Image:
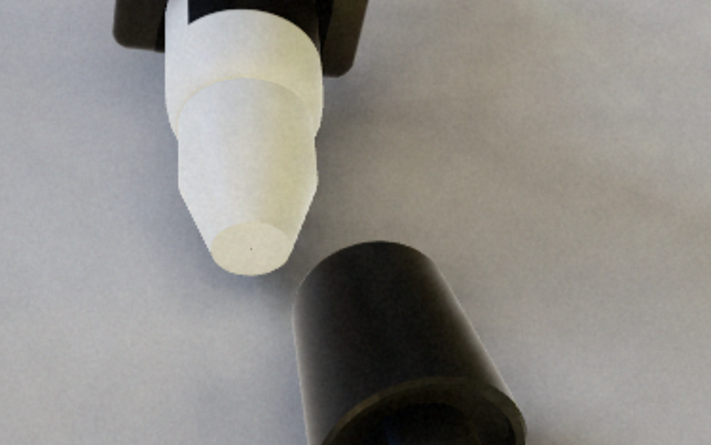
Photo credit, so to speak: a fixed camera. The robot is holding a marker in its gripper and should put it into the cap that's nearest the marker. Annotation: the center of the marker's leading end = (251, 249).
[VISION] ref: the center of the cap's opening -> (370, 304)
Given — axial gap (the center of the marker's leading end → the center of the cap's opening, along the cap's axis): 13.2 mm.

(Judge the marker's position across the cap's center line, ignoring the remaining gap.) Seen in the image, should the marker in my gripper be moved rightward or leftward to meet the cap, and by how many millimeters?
Rightward, 9.7 mm
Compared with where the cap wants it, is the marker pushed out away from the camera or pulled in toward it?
Pulled in
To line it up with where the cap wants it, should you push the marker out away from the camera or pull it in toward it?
Push out
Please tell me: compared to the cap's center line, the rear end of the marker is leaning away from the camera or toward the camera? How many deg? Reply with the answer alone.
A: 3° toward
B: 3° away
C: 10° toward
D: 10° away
C
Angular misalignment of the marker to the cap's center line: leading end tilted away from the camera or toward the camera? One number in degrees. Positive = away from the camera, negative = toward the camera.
10
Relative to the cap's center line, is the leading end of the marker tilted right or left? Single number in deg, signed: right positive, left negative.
-9
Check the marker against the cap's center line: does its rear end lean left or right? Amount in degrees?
9° right
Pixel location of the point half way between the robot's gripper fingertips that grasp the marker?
(232, 19)
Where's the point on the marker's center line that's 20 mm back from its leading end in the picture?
(246, 119)
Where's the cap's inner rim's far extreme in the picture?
(384, 359)
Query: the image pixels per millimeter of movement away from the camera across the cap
7.9
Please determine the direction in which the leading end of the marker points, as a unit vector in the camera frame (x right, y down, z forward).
[0.20, 0.73, -0.65]
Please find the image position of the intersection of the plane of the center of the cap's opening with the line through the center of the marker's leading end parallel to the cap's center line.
(270, 326)
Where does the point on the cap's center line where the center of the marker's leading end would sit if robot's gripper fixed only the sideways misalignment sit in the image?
(345, 229)
